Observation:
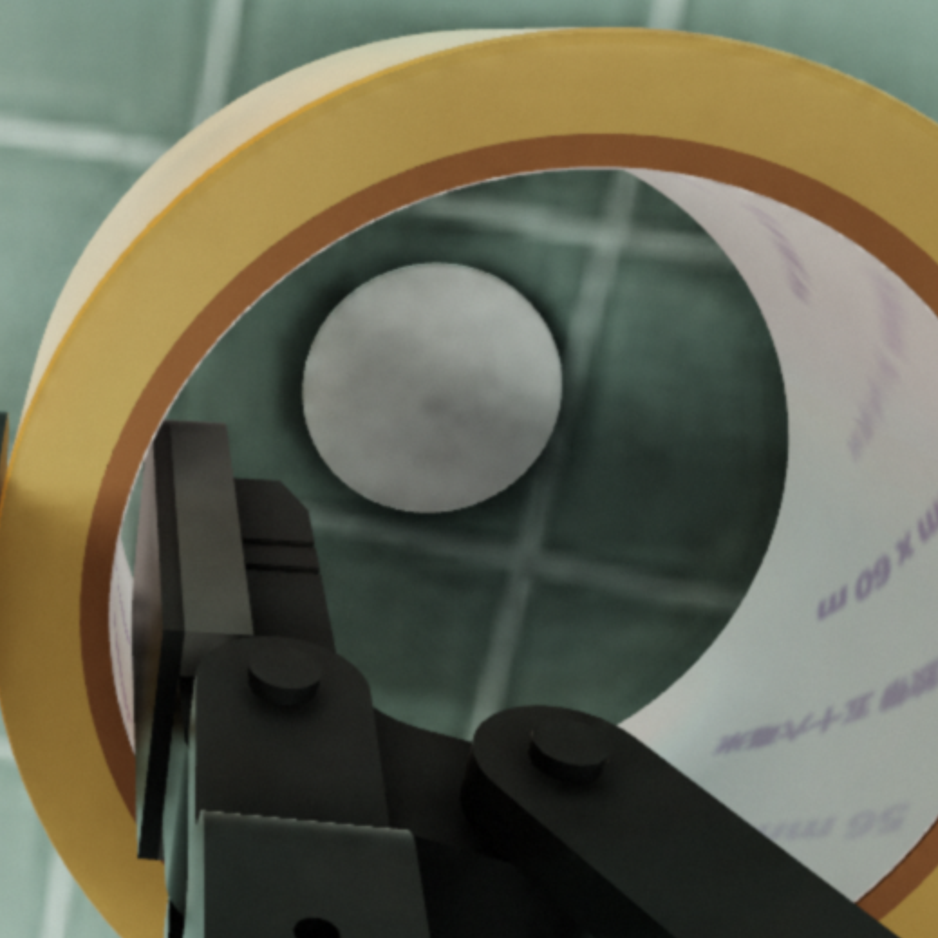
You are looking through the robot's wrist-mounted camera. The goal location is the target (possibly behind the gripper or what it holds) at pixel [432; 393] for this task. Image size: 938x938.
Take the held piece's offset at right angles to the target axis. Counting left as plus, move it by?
2 mm

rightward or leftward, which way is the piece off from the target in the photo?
rightward

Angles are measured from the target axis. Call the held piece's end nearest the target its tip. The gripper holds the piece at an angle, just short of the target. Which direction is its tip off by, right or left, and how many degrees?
Left, 5.7 degrees

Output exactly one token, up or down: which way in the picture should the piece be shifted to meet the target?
up

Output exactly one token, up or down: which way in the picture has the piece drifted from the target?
down
